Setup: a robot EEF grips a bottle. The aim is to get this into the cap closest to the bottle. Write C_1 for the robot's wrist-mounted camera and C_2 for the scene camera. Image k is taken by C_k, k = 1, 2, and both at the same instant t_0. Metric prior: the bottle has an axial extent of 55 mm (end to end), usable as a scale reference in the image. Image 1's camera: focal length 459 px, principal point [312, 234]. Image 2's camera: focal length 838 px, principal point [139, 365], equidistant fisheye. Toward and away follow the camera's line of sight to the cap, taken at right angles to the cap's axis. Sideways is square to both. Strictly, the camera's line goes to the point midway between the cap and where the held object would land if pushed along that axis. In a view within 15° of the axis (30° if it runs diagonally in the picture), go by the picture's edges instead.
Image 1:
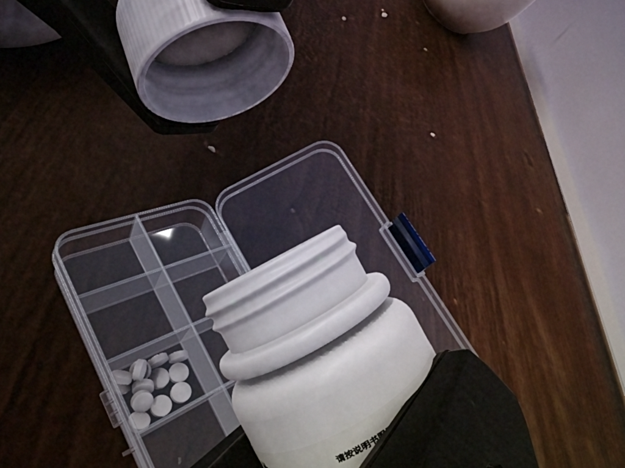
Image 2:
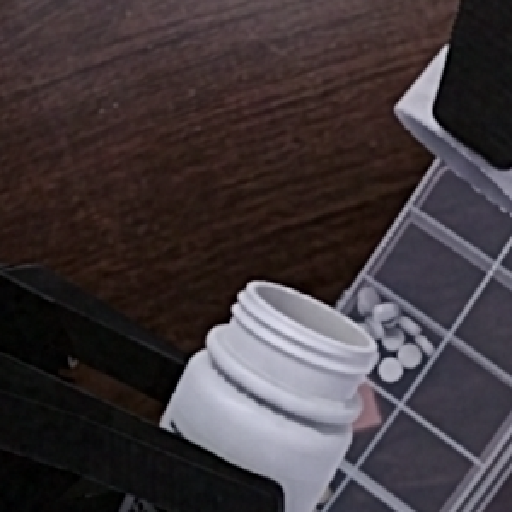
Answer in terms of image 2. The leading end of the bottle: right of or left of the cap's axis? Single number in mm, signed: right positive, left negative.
-3.2
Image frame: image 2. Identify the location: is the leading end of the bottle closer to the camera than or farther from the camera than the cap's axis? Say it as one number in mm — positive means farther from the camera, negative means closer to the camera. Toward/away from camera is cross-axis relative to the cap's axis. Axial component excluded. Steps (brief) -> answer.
Image 2: leading end at [314, 314], cap at [461, 165]
Image 1: leading end at [272, 259], cap at [219, 77]
Let g be the gap along the axis, d the offset away from image 2's camera, and s the offset to the right in image 2
s ≈ -3.2 mm
In image 2 it looks 35.8 mm out along the axis: 0.99 g + 0.12 d = 35.8
In image 1 it looks -2.7 mm across the axis (right is positive): -0.65 d + 0.76 s = -2.7
Solving: g = 36.1 mm, d = 0.4 mm
Final answer: 0.4
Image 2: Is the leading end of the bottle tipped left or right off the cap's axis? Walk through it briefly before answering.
Leading end at [314, 314]
20 mm back along its center line: [264, 412]
If it were straight, that would be at [241, 400]
The difference has a component of 25.8 px right
At about 5.59 px/mm, that's 25.8 / 5.59 = 4.6 mm
Its rear end leans asin(4.6 / 20) = 13° that way, so its leading end points left
Final answer: Left
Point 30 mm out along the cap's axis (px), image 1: [276, 223]
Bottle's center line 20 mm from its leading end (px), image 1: [330, 367]
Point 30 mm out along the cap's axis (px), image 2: [350, 300]
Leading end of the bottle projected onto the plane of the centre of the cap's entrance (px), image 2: [446, 153]
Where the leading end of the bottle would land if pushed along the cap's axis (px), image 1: [203, 77]
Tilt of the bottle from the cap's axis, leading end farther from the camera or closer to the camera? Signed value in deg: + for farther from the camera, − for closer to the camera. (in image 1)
-13
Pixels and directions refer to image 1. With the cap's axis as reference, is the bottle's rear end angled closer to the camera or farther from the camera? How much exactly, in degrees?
13° farther
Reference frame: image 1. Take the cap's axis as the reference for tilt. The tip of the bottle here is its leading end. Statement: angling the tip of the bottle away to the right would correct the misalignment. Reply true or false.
true
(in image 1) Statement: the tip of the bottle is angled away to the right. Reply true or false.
false
